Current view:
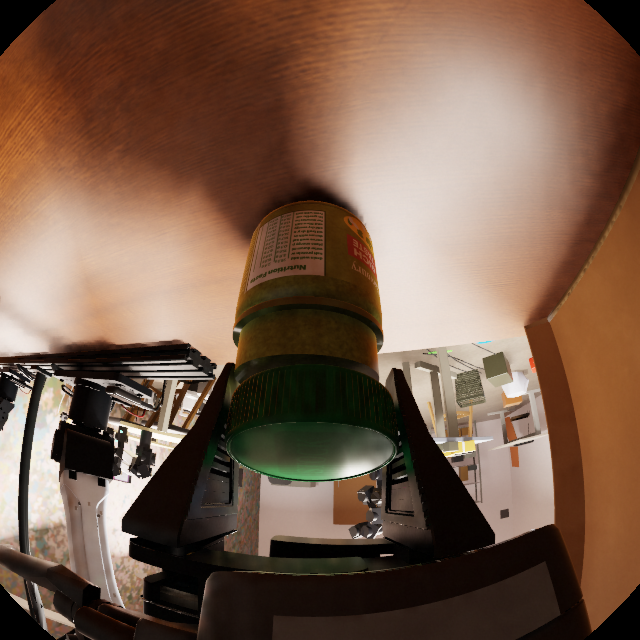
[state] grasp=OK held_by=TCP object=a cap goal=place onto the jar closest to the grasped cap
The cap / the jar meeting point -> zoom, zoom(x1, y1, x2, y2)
zoom(200, 250, 450, 500)
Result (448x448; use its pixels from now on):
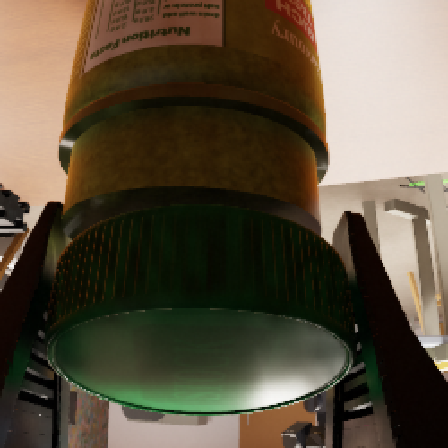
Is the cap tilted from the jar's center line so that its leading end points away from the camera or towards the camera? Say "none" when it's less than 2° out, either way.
away
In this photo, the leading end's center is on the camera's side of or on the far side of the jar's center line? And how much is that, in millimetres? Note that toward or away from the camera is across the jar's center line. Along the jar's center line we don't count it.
4.7 mm to the far side
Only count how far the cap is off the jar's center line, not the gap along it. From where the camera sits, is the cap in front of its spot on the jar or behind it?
behind
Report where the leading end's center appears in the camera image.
(201, 294)
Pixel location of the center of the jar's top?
(191, 239)
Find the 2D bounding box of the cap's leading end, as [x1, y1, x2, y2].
[57, 203, 346, 350]
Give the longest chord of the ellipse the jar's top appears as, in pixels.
263
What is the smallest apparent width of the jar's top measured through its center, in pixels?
84
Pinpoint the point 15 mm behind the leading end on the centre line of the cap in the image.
(200, 354)
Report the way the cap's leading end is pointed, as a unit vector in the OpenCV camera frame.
[0.00, -0.67, 0.75]
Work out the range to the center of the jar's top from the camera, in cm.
11.9 cm
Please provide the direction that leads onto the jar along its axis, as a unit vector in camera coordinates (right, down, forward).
[0.02, -0.86, 0.51]
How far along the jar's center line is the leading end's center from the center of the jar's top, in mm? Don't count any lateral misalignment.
12.0 mm
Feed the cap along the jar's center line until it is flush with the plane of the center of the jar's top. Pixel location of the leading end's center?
(202, 245)
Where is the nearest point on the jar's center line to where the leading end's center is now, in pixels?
(189, 290)
